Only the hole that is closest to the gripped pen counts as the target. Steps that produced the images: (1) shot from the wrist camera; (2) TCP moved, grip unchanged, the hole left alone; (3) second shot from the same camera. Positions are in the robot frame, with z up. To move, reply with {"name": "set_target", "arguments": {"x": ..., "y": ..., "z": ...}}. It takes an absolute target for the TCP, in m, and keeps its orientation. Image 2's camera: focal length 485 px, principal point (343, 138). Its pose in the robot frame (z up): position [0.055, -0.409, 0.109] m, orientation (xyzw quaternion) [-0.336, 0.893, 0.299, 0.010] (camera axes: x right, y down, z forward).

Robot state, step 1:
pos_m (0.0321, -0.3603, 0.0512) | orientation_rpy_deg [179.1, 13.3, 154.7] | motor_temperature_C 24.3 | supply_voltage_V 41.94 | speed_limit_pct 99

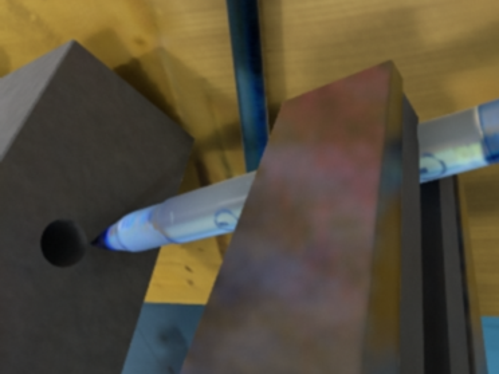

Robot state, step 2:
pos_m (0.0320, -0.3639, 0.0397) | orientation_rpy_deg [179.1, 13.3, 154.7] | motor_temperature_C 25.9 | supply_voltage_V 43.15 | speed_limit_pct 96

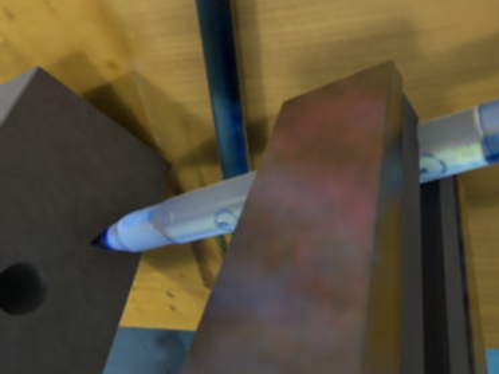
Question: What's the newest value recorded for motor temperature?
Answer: 25.9 C
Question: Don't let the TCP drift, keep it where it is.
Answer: {"name": "set_target", "arguments": {"x": 0.0320, "y": -0.3639, "z": 0.0397}}
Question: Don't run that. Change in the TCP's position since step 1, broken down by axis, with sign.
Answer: (-0.0001, -0.0036, -0.0115)
